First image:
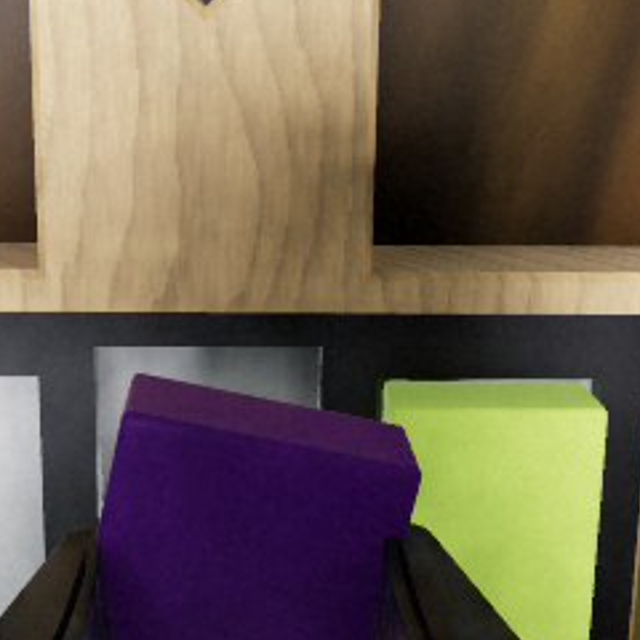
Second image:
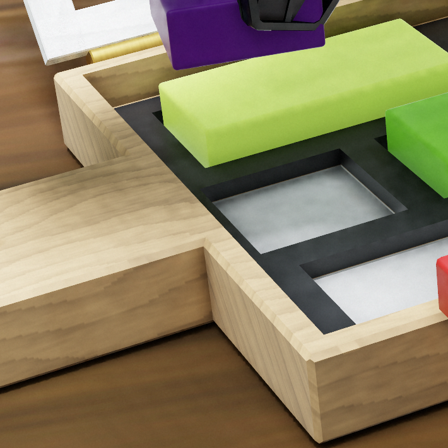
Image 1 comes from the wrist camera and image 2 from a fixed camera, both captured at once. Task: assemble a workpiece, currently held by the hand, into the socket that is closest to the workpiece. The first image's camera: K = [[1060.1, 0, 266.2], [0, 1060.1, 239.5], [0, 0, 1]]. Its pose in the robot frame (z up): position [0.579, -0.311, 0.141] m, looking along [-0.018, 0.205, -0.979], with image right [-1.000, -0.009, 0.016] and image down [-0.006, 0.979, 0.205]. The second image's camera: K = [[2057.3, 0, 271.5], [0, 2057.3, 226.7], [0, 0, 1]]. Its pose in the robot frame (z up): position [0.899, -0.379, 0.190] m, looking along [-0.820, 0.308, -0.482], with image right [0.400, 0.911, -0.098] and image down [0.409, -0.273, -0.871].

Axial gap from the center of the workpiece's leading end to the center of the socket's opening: 34.4 mm
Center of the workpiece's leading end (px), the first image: [241, 522]
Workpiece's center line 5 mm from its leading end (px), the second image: [233, 5]
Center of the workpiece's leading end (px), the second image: [236, 31]
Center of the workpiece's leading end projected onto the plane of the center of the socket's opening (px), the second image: [255, 199]
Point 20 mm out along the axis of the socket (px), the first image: [201, 523]

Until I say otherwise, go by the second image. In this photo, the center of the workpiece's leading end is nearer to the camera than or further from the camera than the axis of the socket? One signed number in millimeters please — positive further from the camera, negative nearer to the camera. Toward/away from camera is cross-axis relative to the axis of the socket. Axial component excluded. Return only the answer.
1.7
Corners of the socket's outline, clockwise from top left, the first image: [92, 345], [322, 346], [318, 556], [98, 556]
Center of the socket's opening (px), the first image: [208, 453]

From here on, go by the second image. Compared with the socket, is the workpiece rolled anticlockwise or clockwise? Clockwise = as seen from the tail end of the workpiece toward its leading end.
Clockwise
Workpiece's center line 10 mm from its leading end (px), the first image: [241, 575]
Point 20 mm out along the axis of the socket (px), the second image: [291, 102]
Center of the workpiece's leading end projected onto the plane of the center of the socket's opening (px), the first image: [243, 400]
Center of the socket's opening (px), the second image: [301, 199]

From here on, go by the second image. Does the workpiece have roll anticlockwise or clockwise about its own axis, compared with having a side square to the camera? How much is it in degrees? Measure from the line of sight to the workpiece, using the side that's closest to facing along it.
Anticlockwise, 8°

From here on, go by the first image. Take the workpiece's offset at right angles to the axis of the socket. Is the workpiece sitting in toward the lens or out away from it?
in

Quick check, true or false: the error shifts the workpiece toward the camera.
True
